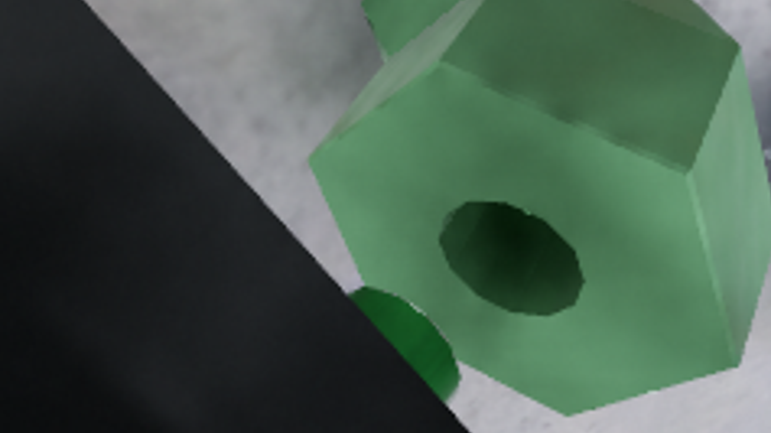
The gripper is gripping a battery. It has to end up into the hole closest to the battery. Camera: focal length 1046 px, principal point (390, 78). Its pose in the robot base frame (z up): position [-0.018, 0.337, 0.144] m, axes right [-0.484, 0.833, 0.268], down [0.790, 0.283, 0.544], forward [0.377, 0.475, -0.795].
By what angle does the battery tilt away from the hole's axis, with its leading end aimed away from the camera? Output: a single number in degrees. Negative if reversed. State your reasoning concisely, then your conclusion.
If it were straight, the battery would be seen about 57° from end-on
It's seen about 63° from end-on
Its rear end leans 63 - 57 = 6° further from the camera, so its leading end points nearer to the camera
So: -6
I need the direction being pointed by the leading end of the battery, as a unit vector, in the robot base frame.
[-0.49, 0.64, -0.60]
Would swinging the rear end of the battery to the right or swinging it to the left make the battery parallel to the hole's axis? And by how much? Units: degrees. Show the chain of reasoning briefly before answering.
Leading end at (406, 337)
10 mm back along its center line: (352, 399)
If it were straight, that would be at (366, 404)
The difference has a component of 15.2 px to the left
At about 9.22 px/mm, that's 15.2 / 9.22 = 1.6 mm
Its rear end leans asin(1.6 / 10) = 9° that way, so its leading end points to the right
So: right, 9°
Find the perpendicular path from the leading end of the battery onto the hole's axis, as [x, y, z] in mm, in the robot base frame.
[0.3, 5.0, 3.6]
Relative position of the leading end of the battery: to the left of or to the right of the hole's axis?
left
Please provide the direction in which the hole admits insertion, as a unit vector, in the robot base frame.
[-0.40, 0.54, -0.74]
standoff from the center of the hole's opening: 18.4 mm
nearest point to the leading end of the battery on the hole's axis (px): (450, 369)
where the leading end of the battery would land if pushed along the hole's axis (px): (469, 231)
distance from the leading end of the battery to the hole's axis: 6.2 mm
